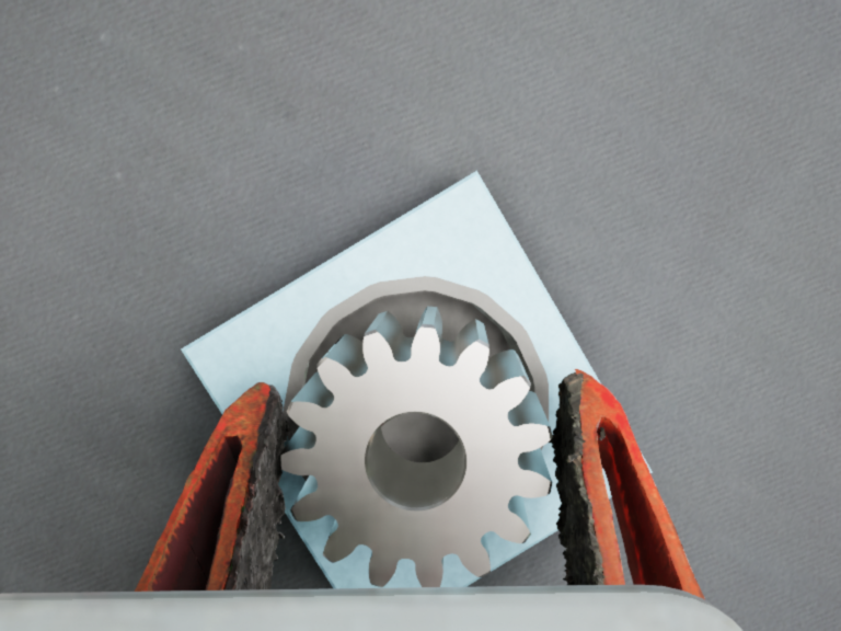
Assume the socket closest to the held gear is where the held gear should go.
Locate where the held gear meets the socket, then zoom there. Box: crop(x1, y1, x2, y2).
crop(210, 191, 650, 631)
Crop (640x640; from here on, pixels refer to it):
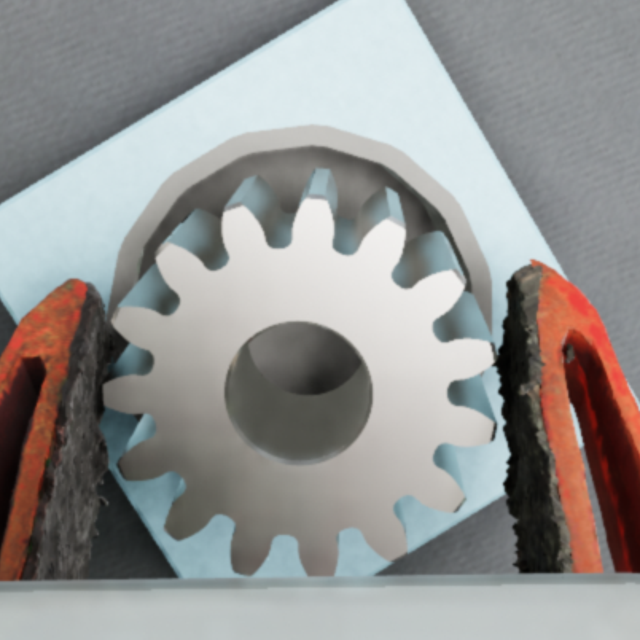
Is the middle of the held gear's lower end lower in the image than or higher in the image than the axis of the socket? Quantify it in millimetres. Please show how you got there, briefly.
Leading end at (307, 336), socket at (302, 318)
Gap along the axis ≈ 6.5 mm
Pushed straight in, it lands at (303, 326)
Its miss has a component of 7.3 px down in the image
Scale that way ≈ 7.59 px/mm
Offset = 7.3 / 7.59 = 1.0 mm
Final answer: Lower, 1.0 mm
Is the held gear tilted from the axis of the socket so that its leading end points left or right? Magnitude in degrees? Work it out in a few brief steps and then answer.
Leading end at (307, 336)
20 mm back along its center line: (300, 380)
If it were straight, that would be at (321, 372)
The difference has a component of 20.5 px left
At about 9.11 px/mm, that's 20.5 / 9.11 = 2.3 mm
Its tail end leans asin(2.3 / 20) = 7° that way, so its leading end points right
Final answer: Right, 7°
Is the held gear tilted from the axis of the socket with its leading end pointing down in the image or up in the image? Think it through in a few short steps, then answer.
Leading end at (307, 336)
20 mm back along its center line: (300, 380)
If it were straight, that would be at (321, 372)
The difference has a component of 7.9 px down in the image
At about 9.0 px/mm, that's 7.9 / 9.0 = 0.9 mm
Its tail end leans asin(0.9 / 20) = 3° that way, so its leading end points up in the image
Final answer: Up
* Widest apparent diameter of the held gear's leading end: 337 px
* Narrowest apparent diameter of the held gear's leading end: 328 px
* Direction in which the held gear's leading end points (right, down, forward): [0.04, -0.12, 0.99]
